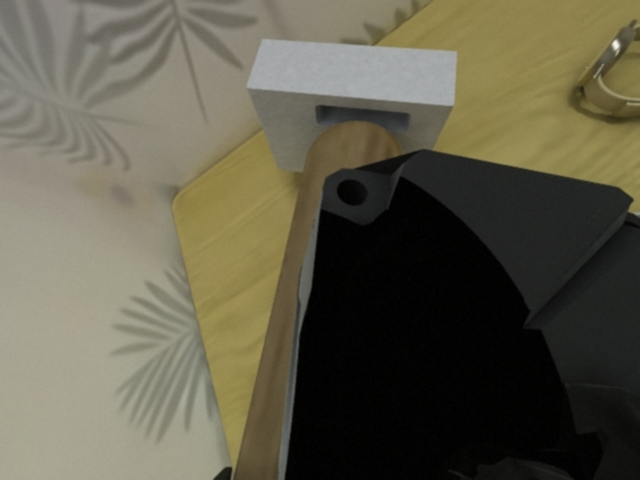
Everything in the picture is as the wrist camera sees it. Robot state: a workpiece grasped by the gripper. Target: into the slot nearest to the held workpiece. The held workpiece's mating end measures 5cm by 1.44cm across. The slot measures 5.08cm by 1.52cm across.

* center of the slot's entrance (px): (361,119)
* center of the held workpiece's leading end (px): (360,127)
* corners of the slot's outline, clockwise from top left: (314,104), (412,113), (406,133), (317,124)
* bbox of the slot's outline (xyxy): [314, 104, 412, 133]
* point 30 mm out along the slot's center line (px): (353,166)
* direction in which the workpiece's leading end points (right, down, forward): [0.18, -0.94, 0.30]
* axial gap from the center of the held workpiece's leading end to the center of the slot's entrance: 2.3 mm
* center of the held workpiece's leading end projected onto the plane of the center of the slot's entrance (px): (360,124)
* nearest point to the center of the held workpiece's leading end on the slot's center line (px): (361,122)
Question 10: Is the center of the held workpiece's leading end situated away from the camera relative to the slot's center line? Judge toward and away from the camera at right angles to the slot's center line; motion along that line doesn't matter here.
yes
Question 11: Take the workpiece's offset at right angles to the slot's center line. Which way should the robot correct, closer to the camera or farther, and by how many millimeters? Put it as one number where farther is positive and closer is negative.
-3.9 mm
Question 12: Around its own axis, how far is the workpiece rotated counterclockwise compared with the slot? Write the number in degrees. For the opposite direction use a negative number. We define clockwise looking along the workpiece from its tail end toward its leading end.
+2
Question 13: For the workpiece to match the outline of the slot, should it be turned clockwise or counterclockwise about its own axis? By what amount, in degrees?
clockwise, 2°
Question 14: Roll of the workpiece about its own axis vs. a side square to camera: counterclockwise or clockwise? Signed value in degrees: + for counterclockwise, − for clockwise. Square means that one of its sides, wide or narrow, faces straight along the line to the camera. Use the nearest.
+6
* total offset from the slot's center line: 3.9 mm
